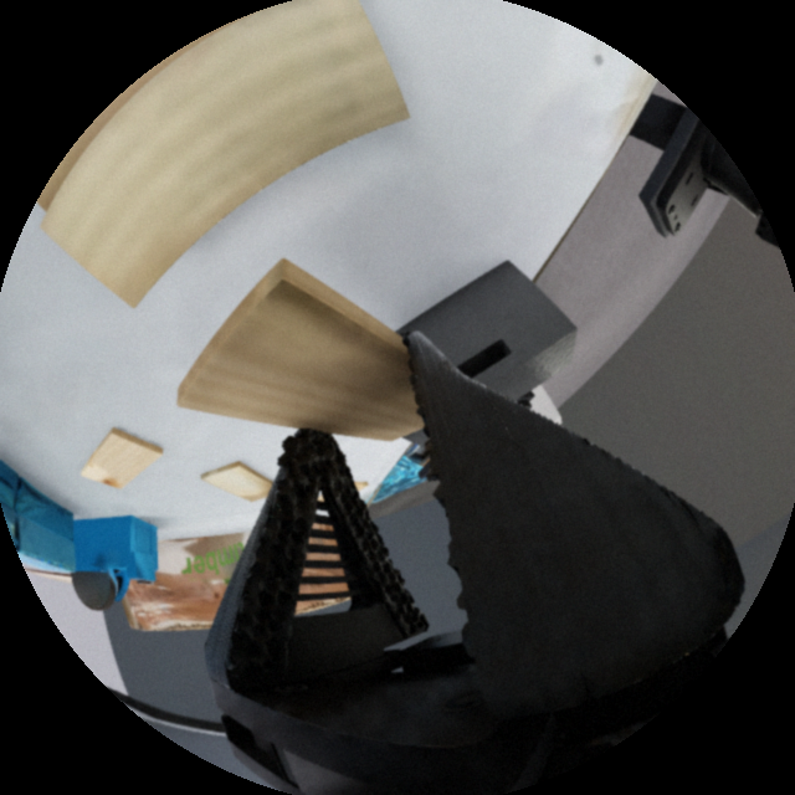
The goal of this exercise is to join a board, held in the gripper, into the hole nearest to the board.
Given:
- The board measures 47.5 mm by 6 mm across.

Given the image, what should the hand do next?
Swing the board's tail end 5° right and 7° toward the top of the picture, pivoting on its leading end. Turn it 10° counterclockwise, as seen from its tail end. Move the board 15.5 mm right and 24.2 mm toward the top of the picture. Then slide it straight in.
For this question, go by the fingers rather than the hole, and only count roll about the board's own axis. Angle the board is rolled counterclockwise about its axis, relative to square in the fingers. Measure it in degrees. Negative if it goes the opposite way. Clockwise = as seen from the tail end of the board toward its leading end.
-11
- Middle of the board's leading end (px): [430, 418]
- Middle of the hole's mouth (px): [464, 372]
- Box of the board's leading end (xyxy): [387, 390, 480, 442]
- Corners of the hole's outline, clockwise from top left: [417, 391], [501, 338], [512, 352], [425, 407]
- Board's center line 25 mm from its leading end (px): [403, 409]
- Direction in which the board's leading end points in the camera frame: [0.52, 0.20, 0.83]
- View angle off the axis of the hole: 28°
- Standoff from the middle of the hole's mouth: 9.5 mm
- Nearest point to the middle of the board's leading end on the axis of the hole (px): [459, 364]
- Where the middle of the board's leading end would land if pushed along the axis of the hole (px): [437, 423]
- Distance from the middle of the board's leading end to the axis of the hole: 28.7 mm
